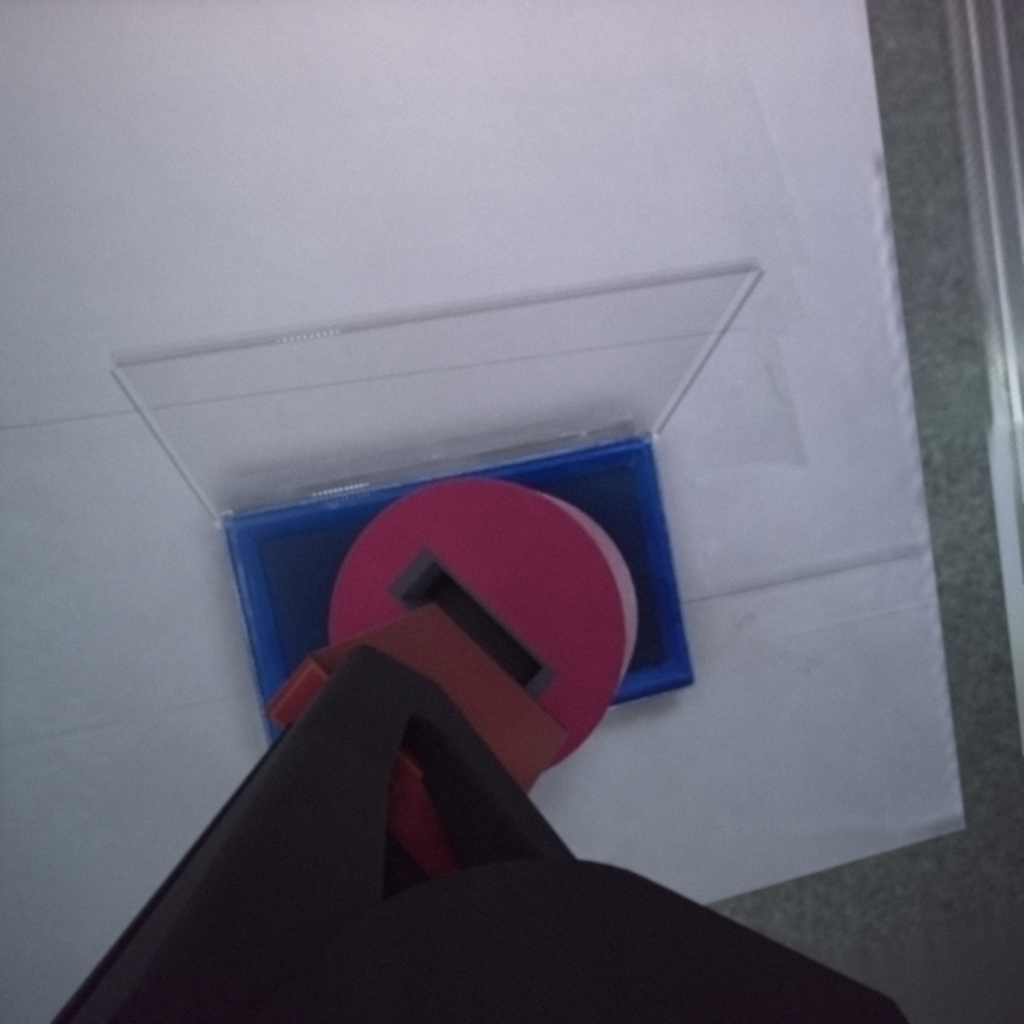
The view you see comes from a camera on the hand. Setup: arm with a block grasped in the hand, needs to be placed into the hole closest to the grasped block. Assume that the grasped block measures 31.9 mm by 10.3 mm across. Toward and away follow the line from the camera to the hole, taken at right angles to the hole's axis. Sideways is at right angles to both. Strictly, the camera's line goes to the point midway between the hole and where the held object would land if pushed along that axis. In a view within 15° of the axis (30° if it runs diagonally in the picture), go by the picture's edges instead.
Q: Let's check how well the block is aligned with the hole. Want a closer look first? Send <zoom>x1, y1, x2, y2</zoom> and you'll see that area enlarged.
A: <zoom>350, 480, 750, 880</zoom>
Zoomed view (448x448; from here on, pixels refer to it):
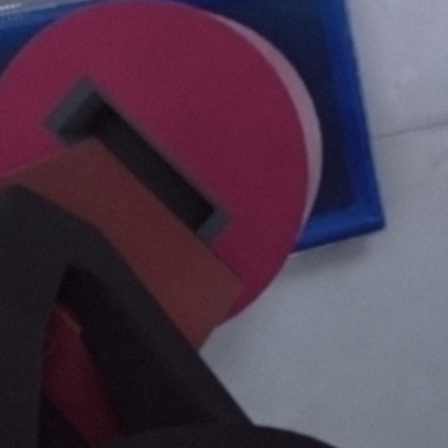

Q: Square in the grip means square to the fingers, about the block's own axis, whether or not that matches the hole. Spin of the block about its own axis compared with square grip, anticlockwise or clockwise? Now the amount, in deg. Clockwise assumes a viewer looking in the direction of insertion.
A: 1° anticlockwise
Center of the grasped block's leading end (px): (150,230)
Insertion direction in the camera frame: [0.22, 0.04, 0.98]

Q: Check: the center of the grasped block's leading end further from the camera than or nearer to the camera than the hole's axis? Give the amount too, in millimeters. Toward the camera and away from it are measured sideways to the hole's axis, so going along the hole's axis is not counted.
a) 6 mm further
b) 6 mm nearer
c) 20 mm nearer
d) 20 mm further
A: b

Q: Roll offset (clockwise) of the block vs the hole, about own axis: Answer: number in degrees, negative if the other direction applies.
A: 0
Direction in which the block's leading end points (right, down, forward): [0.28, -0.04, 0.96]
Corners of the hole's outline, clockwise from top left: (93,89), (216,209), (177,251), (56,131)
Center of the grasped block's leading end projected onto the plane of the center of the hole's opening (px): (187,203)
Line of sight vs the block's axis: 23°
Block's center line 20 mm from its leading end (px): (103,268)

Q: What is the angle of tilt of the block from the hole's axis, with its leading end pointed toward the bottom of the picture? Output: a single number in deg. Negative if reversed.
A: -2
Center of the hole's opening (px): (134,169)

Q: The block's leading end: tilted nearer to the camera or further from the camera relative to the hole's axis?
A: Nearer

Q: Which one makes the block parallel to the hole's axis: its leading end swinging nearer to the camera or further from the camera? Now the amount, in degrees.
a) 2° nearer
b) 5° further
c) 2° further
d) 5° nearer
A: b
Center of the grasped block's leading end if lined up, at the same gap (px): (87,188)
